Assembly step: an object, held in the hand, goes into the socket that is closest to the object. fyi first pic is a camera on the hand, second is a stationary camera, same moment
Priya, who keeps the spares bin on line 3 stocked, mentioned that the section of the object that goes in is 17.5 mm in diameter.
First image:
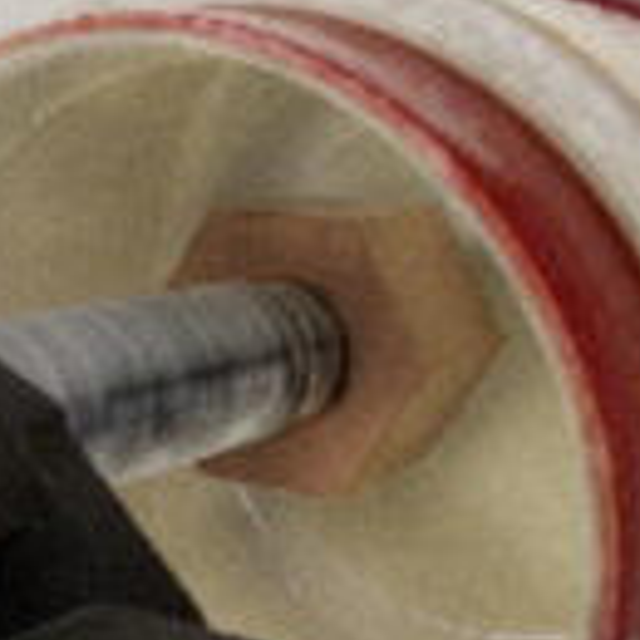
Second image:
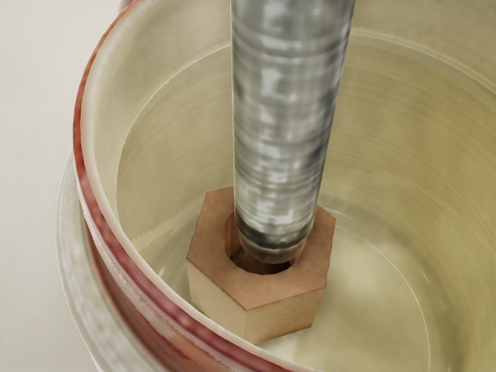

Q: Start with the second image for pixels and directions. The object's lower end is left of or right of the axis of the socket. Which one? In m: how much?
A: Right, 0.0022 m
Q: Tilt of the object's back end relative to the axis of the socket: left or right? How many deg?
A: Left, 2°
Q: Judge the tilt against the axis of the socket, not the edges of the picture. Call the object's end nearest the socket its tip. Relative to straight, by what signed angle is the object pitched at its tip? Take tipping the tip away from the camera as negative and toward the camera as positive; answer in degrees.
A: +3°
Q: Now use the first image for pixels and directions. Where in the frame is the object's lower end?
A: (285, 350)
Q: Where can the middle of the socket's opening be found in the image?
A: (272, 353)
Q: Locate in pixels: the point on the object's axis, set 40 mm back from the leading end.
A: (76, 398)
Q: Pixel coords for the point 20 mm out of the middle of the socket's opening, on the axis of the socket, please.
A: (186, 380)
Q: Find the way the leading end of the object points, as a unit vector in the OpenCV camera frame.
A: [0.64, -0.11, 0.76]
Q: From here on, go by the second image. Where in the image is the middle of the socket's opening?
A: (263, 236)
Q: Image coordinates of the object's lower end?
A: (272, 237)
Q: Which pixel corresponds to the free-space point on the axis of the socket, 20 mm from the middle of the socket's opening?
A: (268, 189)
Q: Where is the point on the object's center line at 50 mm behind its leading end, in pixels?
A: (286, 74)
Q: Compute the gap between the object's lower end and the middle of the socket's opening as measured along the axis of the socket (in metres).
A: 0.0009 m
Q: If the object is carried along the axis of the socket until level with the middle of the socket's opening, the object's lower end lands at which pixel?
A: (272, 239)
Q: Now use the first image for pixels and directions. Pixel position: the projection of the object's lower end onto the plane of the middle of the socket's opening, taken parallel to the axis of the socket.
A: (288, 348)
